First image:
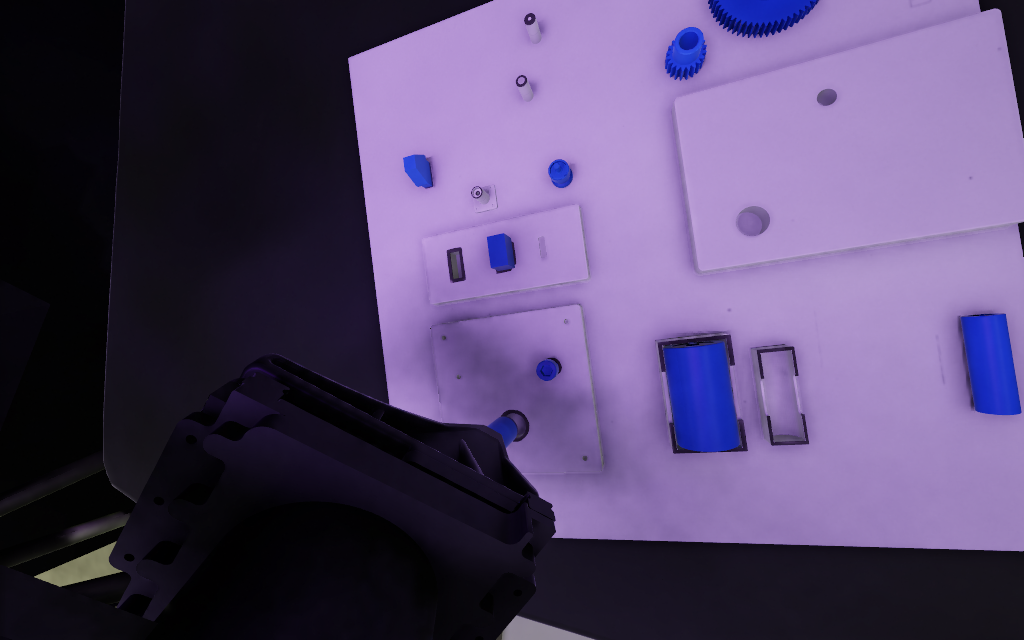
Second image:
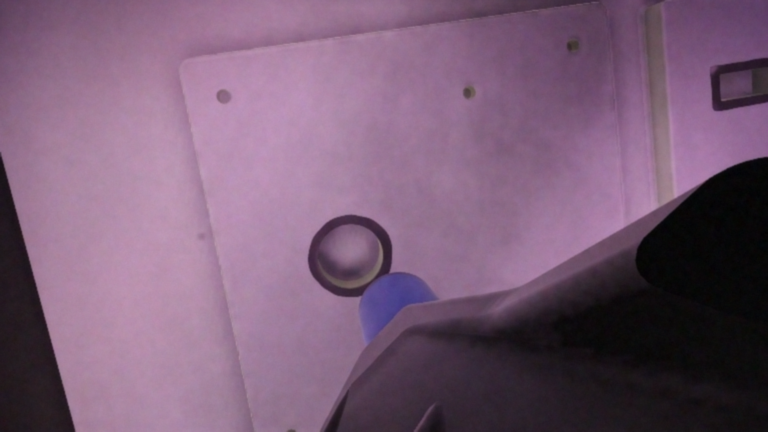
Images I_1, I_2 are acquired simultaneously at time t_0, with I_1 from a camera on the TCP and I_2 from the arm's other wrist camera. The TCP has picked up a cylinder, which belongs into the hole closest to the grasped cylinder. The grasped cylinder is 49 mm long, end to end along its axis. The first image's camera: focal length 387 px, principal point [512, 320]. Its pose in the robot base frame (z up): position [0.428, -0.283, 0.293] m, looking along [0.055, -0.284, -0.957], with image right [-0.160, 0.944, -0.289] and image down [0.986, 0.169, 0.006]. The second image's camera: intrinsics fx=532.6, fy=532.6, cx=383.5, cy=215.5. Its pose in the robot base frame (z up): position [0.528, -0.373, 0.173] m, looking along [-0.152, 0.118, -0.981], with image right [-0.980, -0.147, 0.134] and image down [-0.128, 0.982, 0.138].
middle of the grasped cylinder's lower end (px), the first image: [505, 429]
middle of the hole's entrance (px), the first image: [514, 425]
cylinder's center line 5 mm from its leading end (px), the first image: [502, 431]
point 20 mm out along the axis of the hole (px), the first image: [505, 434]
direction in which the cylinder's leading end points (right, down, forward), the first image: [0.31, -0.02, 0.95]
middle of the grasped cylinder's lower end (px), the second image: [397, 310]
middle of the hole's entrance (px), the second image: [350, 256]
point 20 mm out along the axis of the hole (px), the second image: [357, 275]
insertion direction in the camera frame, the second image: [-0.13, -0.14, 0.98]
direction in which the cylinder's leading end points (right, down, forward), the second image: [-0.12, -0.12, 0.99]
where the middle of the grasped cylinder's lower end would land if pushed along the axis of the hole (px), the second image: [377, 271]
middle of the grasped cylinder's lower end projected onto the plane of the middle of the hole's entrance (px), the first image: [520, 415]

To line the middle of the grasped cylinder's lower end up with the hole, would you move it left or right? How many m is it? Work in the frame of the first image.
left, 0.0043 m

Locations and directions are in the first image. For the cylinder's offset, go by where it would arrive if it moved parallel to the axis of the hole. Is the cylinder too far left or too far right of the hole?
right

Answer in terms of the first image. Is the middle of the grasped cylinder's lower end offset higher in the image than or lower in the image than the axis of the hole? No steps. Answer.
higher

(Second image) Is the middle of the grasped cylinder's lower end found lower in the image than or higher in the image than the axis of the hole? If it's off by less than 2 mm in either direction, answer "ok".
lower

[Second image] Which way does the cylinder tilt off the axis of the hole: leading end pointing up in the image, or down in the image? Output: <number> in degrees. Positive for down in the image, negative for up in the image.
1
